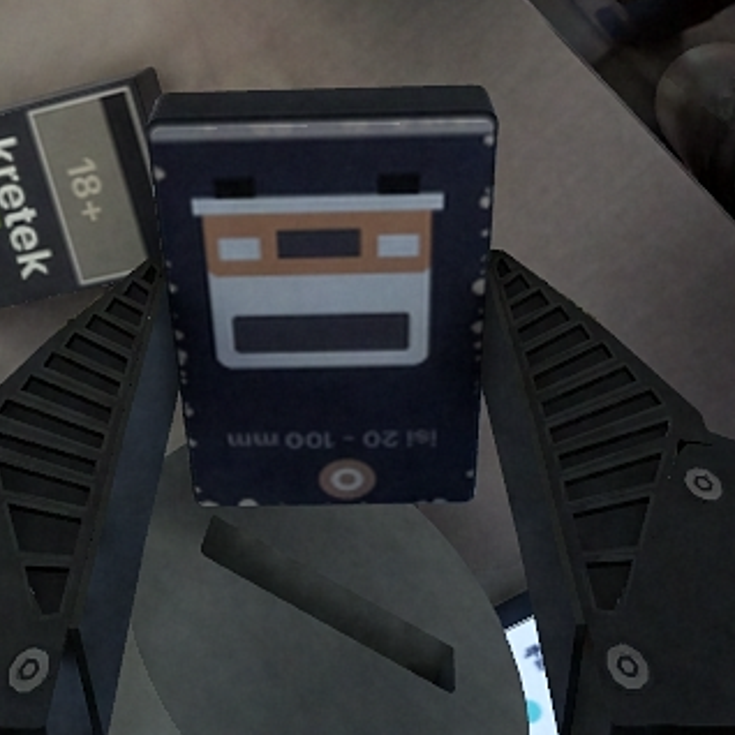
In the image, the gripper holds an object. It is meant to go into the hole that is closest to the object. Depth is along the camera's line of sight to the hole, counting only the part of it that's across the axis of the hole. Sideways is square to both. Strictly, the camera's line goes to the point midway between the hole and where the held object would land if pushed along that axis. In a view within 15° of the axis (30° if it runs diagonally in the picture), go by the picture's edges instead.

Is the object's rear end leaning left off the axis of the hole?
Yes

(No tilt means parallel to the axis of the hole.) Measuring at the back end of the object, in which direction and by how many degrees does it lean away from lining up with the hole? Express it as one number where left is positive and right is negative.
+19°

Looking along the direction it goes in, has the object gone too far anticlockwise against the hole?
Yes

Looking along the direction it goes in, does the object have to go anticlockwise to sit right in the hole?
No

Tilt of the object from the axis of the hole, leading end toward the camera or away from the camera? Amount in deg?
Away, 24°

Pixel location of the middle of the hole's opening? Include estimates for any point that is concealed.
(328, 601)

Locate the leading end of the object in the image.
(334, 486)

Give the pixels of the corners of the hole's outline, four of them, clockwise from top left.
(212, 514), (453, 647), (455, 696), (198, 553)

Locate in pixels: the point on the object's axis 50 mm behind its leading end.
(327, 307)

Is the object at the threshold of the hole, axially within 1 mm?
No

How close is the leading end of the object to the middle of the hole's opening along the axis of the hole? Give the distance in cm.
2.59 cm

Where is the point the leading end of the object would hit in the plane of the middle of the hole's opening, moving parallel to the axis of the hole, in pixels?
(283, 580)

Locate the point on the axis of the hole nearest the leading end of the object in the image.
(380, 508)

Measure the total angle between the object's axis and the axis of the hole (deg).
30°
